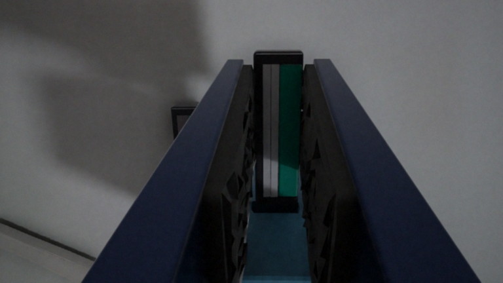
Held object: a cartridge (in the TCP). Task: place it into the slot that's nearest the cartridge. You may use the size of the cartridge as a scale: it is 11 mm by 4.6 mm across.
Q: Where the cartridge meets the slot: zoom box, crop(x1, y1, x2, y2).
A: crop(140, 30, 370, 260)
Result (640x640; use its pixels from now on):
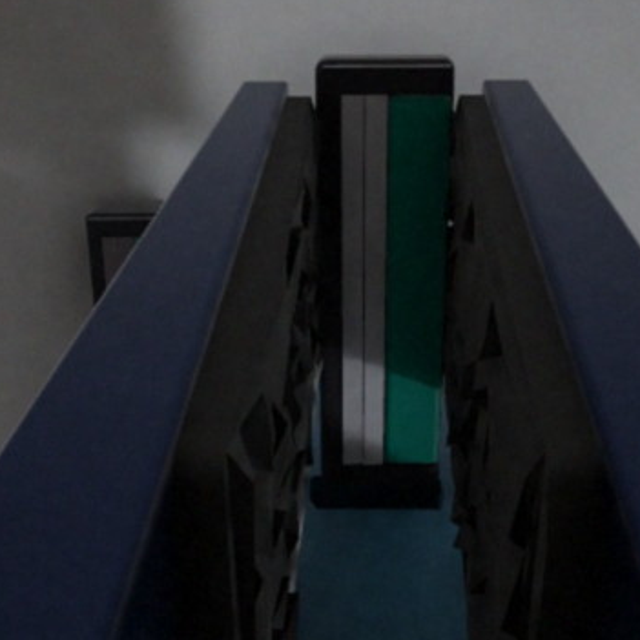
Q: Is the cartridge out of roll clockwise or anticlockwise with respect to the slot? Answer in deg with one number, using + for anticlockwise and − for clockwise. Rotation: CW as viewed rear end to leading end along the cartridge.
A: -2
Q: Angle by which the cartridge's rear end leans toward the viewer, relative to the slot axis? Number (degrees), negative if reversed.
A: +2
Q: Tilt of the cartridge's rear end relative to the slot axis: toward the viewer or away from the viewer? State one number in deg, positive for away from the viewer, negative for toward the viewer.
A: -2
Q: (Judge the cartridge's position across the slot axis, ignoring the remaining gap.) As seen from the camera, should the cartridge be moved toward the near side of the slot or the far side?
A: near
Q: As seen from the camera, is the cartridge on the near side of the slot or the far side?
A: far
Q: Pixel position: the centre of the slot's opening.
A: [375, 492]
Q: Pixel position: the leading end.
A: [379, 476]
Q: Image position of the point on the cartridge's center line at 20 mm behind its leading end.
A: [382, 276]
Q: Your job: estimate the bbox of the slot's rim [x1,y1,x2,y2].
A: [308, 475, 443, 509]
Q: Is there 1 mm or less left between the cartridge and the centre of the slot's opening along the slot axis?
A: Yes
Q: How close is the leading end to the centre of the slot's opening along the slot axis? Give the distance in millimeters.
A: 0.3 mm
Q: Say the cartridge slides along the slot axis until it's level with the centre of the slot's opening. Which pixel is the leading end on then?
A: [379, 479]
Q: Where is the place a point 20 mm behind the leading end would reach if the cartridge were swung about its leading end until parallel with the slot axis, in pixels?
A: [384, 273]
